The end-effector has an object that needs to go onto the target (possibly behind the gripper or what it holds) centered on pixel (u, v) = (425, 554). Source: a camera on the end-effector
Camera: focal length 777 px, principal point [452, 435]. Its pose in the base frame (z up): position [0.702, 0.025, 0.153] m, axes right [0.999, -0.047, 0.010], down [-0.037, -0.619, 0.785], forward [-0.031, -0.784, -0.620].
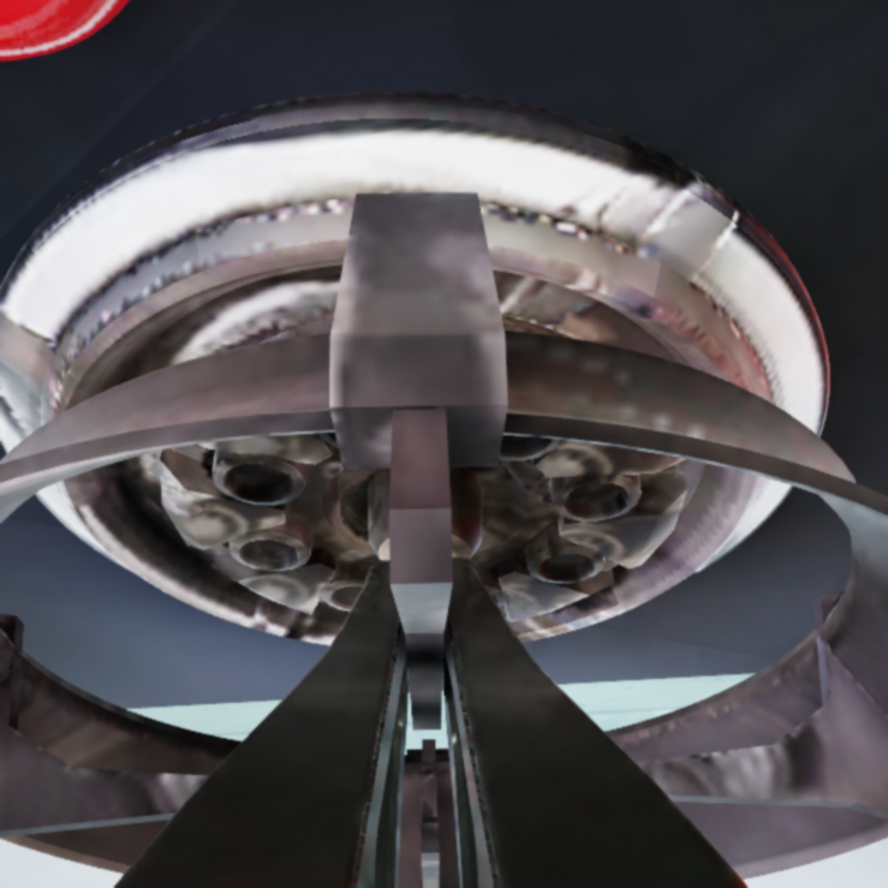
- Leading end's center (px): [425, 602]
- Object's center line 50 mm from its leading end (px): [429, 812]
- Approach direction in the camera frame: [-0.01, -0.78, 0.62]
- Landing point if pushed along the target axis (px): [426, 541]
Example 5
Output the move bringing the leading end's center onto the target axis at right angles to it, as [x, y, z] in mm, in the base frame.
[-0.9, -7.0, 0.0]
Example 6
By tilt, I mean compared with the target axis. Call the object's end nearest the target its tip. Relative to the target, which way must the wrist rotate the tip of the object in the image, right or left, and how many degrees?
Right, 2 degrees
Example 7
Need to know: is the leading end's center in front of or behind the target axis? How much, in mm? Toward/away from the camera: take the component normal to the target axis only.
In front, 7.0 mm
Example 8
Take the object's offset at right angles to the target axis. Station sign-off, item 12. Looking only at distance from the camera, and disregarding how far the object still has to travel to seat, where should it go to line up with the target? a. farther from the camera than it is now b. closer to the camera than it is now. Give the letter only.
a
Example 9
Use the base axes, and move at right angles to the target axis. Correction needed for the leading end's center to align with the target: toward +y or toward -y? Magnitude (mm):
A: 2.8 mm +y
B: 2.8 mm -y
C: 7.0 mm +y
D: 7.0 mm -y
D
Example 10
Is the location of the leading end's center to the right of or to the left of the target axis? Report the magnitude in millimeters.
Right, 0.3 mm
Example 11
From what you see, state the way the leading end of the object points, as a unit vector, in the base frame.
[-0.03, -0.01, -1.00]
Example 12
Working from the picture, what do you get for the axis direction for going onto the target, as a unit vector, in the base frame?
[0.00, 0.00, -1.00]
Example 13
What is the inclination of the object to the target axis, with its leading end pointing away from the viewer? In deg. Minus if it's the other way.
1
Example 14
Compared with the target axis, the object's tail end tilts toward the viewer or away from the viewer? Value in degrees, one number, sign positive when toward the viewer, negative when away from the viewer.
1
